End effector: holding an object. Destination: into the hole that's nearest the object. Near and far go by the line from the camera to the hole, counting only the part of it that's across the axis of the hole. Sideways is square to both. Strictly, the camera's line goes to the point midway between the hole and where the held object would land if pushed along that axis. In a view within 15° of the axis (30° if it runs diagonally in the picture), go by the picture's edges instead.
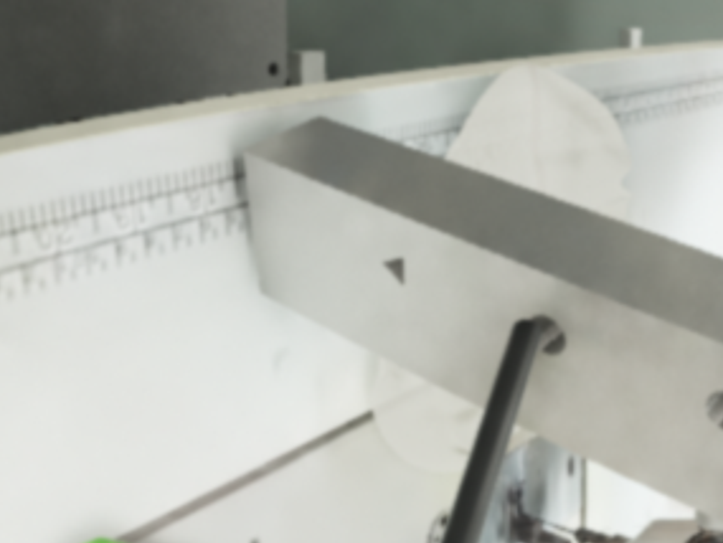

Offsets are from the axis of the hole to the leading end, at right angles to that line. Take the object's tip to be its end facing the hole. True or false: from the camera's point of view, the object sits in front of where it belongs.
False
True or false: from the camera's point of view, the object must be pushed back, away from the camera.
False
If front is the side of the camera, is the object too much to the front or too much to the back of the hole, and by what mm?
Too much to the back, 1.8 mm.
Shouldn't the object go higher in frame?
No
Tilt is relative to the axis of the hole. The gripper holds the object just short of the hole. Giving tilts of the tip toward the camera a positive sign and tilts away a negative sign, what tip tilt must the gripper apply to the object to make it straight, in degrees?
+10°
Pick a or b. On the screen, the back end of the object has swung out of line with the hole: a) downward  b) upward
a
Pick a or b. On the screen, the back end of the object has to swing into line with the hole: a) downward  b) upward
b
